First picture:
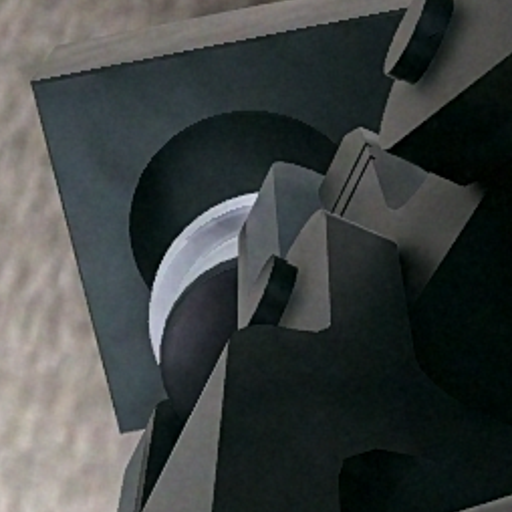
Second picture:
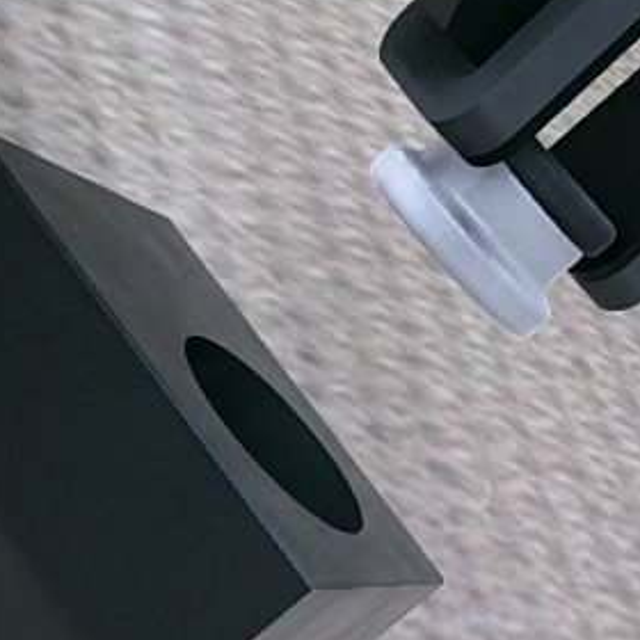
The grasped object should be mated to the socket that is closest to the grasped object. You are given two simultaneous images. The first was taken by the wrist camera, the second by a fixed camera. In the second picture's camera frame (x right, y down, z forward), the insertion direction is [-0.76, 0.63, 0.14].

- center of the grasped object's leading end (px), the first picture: [276, 309]
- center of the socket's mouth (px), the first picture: [251, 229]
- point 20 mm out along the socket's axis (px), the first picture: [247, 292]
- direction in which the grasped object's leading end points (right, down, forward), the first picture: [-0.04, -0.31, 0.95]
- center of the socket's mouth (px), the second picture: [276, 434]
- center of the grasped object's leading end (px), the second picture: [445, 256]
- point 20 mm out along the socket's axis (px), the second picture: [426, 304]
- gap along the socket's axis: 24.4 mm
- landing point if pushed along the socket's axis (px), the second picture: [263, 413]
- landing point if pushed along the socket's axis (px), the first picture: [277, 230]

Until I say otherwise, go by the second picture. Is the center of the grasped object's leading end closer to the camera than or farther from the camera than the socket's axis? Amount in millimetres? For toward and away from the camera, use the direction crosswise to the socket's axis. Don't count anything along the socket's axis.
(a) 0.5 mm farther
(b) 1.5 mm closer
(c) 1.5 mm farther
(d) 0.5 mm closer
c

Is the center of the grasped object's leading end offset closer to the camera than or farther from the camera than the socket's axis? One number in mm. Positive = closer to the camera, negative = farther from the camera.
-1.5

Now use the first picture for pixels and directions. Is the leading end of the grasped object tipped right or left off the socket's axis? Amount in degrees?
left, 1°
